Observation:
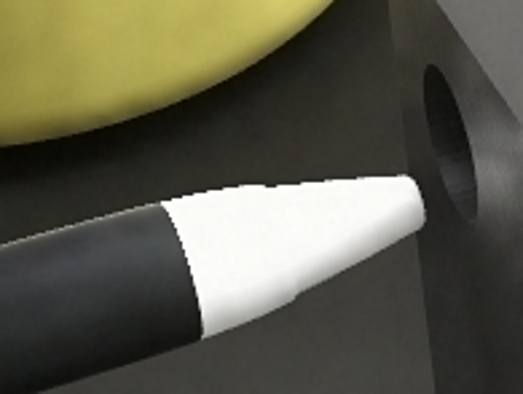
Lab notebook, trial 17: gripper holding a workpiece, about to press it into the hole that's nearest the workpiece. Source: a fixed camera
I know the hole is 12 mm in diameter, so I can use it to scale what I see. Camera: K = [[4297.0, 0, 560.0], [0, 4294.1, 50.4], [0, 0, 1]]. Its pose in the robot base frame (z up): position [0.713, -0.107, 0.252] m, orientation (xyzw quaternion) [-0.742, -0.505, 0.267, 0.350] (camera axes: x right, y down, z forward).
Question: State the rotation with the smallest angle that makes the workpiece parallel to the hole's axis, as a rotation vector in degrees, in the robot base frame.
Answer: [-1, 0, -1]

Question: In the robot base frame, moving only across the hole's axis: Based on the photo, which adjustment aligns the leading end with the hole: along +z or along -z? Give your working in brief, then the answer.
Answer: Move down in the image ≈ -3.4 mm, along [0.65, 0.00, -0.76]
Move farther from the camera ≈ -2.8 mm, along [-0.76, 0.00, -0.65]
z: -3.4 × -0.76 + -2.8 × -0.65 = 4.4 mm
Final answer: +z

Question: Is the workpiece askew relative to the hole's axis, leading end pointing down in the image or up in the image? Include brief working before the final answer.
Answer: Leading end at (417, 200)
20 mm back along its center line: (157, 277)
If it were straight, that would be at (155, 270)
The difference has a component of 7.5 px down in the image
At about 13.82 px/mm, that's 7.5 / 13.82 = 0.5 mm
Its rear end leans asin(0.5 / 20) = 1° that way, so its leading end points up in the image
Final answer: up

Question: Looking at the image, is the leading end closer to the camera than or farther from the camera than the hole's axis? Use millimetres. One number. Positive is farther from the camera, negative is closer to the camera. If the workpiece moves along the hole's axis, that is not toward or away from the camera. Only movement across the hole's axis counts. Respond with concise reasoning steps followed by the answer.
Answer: Leading end at (417, 200), hole at (450, 143)
Gap along the axis ≈ 2.9 mm
Pushed straight in, it lands at (454, 190)
Its miss has a component of 8.3 px farther from the camera
Scale that way ≈ 3.0 px/mm
Offset = 8.3 / 3.0 = 2.8 mm
Final answer: 2.8

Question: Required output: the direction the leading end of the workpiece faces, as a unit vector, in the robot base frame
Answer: [-0.01, 1.00, 0.02]

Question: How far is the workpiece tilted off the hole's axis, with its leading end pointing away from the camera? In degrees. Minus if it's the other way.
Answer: 0

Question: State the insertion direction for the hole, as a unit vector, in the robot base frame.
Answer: [0.00, 1.00, 0.00]
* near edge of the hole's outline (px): (468, 138)
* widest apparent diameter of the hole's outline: 164 px
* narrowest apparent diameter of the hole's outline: 36 px
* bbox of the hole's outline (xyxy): [423, 63, 478, 222]
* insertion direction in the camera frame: [0.94, -0.24, 0.25]
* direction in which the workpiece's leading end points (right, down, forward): [0.93, -0.27, 0.25]
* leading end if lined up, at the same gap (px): (413, 153)
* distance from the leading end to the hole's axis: 4.4 mm
